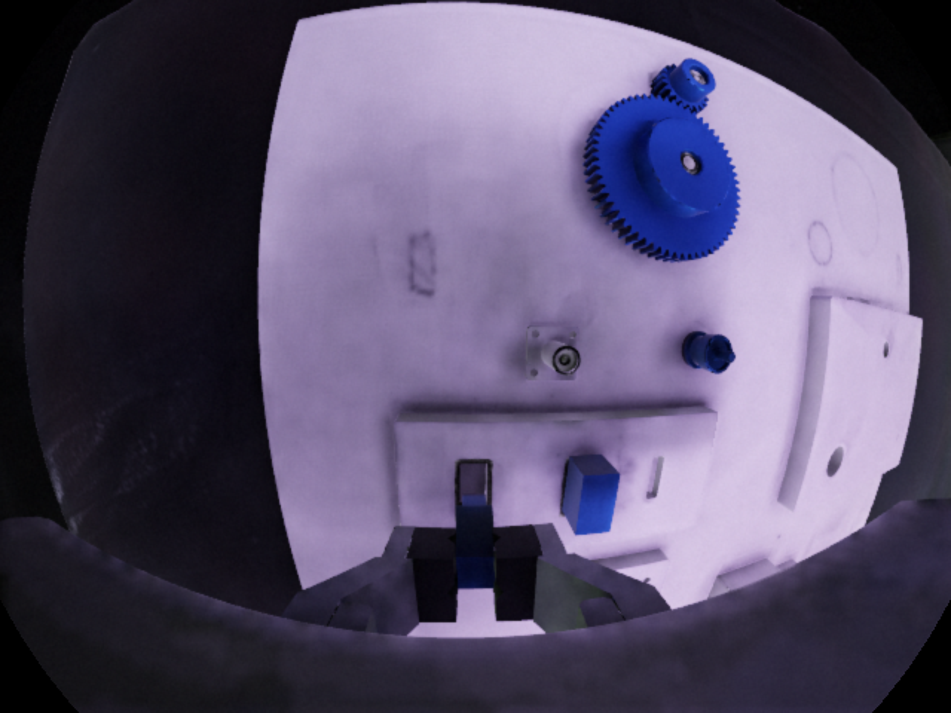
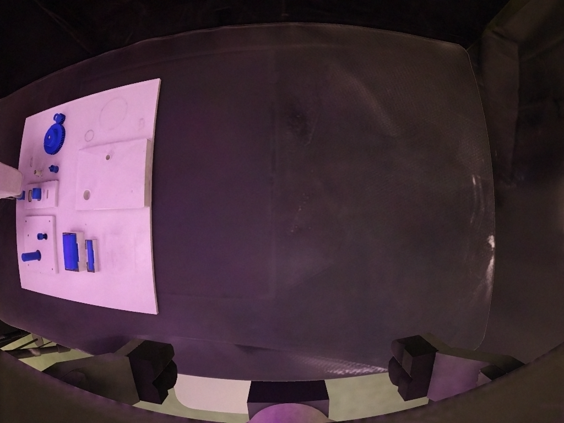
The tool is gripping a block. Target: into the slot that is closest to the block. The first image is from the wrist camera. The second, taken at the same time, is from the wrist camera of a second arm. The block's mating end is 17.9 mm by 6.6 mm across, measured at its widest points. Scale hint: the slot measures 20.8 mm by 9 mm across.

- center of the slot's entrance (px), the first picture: [473, 492]
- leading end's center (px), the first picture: [474, 520]
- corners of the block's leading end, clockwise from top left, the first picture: [462, 493], [485, 492], [486, 545], [465, 546]
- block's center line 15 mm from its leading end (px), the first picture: [475, 548]
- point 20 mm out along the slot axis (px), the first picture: [476, 525]
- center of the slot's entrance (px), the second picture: [30, 195]
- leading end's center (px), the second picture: [24, 195]
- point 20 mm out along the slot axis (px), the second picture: [23, 195]
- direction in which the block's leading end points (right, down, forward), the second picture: [0.03, 0.09, 1.00]
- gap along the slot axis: 16.5 mm
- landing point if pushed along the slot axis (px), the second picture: [30, 196]
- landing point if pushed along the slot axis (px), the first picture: [472, 493]
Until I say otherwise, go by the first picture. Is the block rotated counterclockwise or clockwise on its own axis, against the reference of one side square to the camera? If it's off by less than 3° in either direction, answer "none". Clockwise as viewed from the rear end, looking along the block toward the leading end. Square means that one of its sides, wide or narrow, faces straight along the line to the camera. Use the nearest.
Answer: none
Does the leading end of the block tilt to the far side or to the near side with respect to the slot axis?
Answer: far side
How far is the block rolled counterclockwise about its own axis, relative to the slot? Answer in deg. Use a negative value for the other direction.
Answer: 3
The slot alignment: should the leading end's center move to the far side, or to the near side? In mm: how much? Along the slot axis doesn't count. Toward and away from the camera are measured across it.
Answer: 0.5 mm to the near side
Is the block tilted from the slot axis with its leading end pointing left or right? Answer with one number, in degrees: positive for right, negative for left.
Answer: 1
